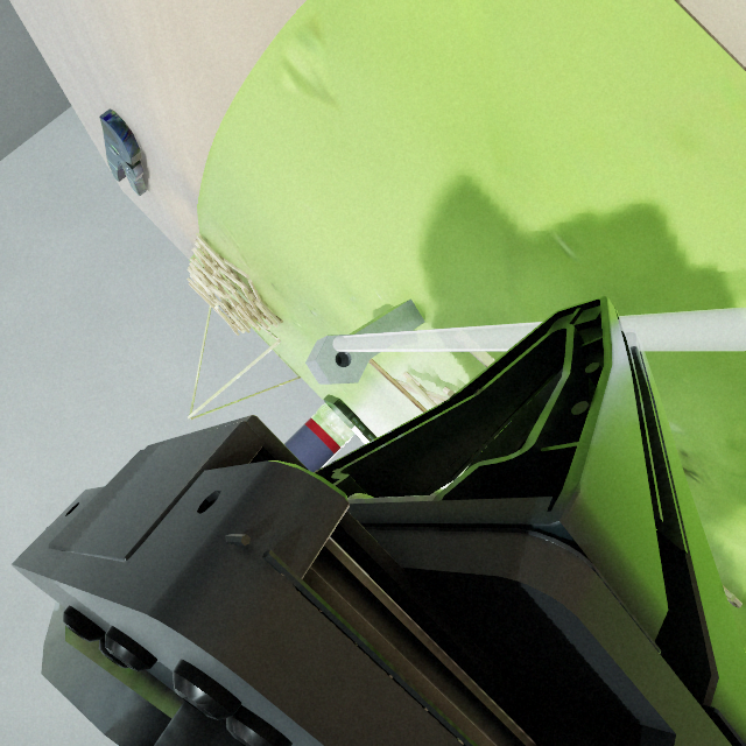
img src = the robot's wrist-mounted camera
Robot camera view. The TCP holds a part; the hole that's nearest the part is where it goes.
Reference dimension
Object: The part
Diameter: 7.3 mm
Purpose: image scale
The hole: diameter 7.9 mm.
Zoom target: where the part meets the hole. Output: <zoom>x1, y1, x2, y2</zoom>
<zoom>280, 290, 400, 410</zoom>
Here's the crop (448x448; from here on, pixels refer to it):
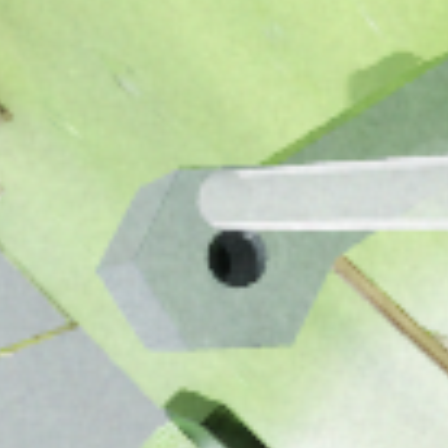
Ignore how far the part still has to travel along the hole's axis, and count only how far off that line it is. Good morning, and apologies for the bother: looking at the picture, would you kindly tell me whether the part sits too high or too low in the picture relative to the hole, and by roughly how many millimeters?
Too high, by 7.0 mm
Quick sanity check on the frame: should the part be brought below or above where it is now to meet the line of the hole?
Below
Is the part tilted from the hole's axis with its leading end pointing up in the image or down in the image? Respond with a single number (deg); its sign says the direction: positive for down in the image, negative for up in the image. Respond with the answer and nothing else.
-3
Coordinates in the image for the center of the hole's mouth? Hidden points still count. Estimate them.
(237, 256)
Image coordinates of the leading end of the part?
(225, 199)
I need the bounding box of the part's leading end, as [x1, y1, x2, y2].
[198, 170, 253, 229]
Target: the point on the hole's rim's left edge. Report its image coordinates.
(206, 256)
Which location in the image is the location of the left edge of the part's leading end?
(198, 199)
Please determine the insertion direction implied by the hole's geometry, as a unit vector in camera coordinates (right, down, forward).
[-0.24, 0.02, 0.97]
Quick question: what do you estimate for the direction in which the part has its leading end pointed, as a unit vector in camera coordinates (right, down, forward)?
[-0.41, -0.03, 0.91]
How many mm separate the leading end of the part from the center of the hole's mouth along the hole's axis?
Can't tell exactly when looking along the axis: roughly 0 to 24 mm. A side view would help.
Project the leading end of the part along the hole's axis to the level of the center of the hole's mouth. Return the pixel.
(219, 201)
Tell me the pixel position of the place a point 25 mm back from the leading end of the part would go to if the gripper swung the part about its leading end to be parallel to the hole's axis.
(265, 185)
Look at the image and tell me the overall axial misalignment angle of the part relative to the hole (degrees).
11
